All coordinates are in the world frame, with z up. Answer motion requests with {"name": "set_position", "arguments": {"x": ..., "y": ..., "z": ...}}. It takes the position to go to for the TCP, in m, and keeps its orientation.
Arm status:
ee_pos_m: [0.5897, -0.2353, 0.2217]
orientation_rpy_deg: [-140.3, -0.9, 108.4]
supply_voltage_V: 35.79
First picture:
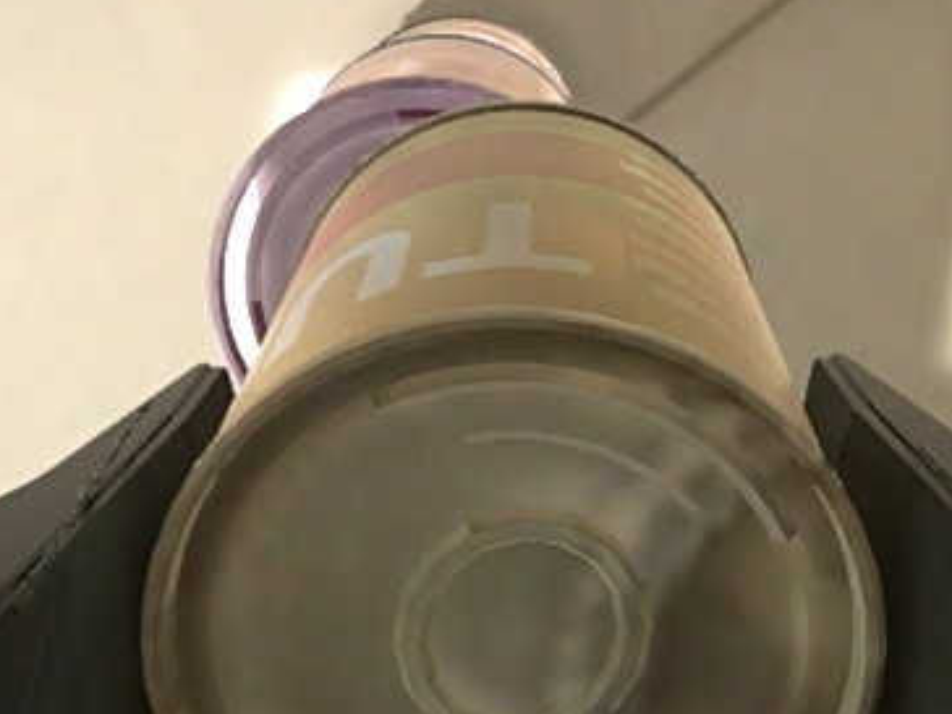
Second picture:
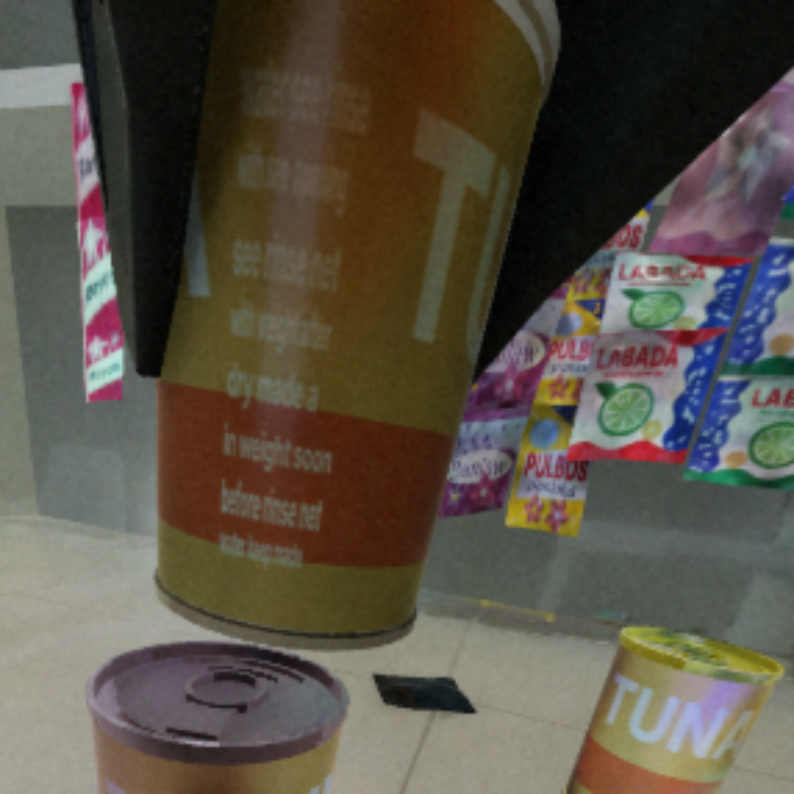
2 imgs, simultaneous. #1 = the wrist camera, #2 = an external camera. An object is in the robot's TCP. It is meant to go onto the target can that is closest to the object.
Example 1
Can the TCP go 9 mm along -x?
{"name": "set_position", "arguments": {"x": 0.5807, "y": -0.2353, "z": 0.2217}}

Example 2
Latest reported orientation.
[-140.3, -0.9, 108.4]
